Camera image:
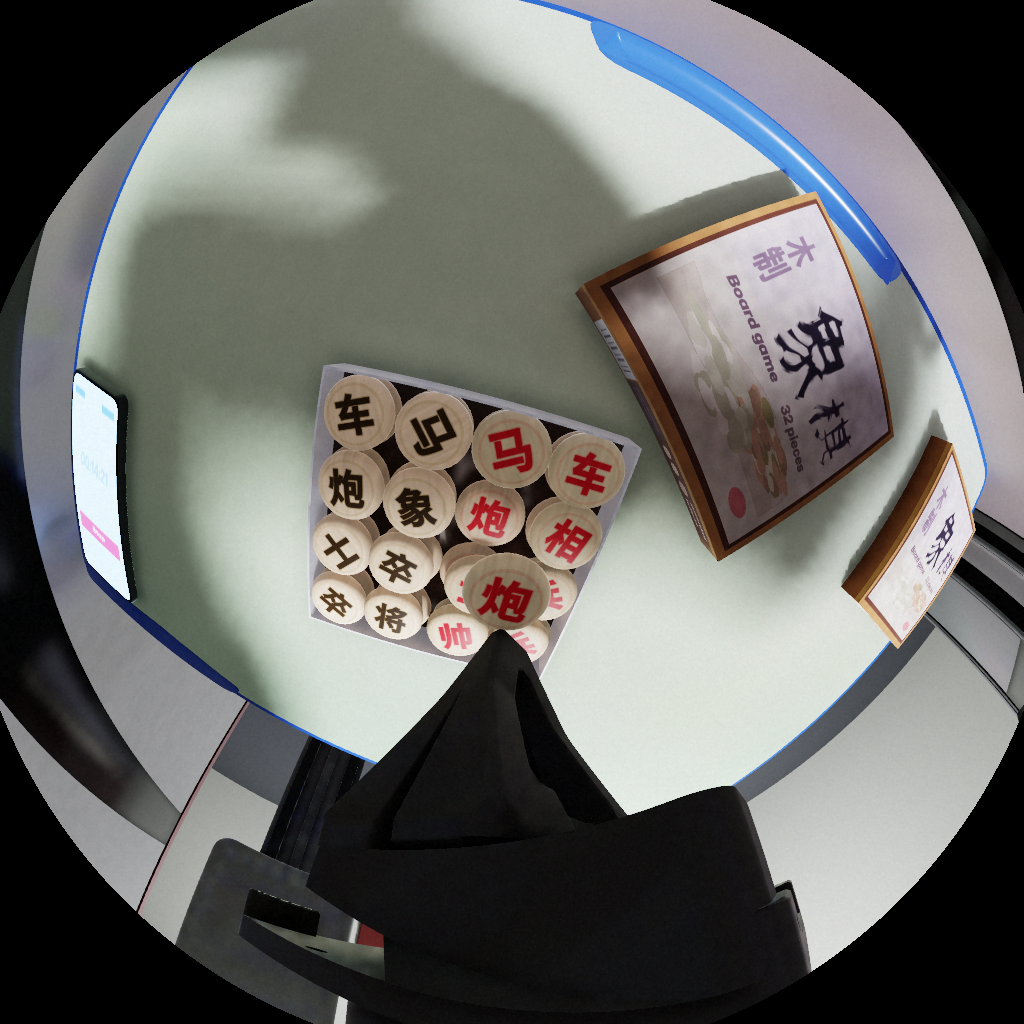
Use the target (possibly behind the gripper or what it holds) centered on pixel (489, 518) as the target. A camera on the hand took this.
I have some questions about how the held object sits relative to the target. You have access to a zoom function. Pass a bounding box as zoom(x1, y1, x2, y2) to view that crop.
zoom(370, 430, 600, 660)
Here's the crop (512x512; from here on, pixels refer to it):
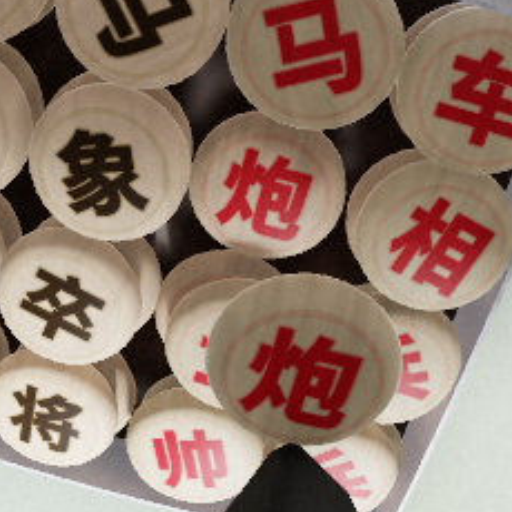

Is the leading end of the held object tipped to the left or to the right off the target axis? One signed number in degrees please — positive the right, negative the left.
0

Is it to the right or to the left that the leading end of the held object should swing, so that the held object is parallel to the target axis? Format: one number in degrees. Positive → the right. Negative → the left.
0

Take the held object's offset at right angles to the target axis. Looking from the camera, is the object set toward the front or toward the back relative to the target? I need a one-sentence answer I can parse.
It is set toward the back.

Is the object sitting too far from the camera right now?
Yes
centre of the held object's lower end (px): [304, 346]
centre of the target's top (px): [265, 195]
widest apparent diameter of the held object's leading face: 179 px
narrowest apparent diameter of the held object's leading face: 147 px
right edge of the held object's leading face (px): [393, 355]
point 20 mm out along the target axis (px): [255, 252]
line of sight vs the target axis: 24 degrees
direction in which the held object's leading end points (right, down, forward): [0.02, -0.39, 0.92]
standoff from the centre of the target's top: 29.6 mm
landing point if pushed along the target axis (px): [309, 248]
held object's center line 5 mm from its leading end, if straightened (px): [303, 367]
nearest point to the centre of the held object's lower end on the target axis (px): [249, 285]
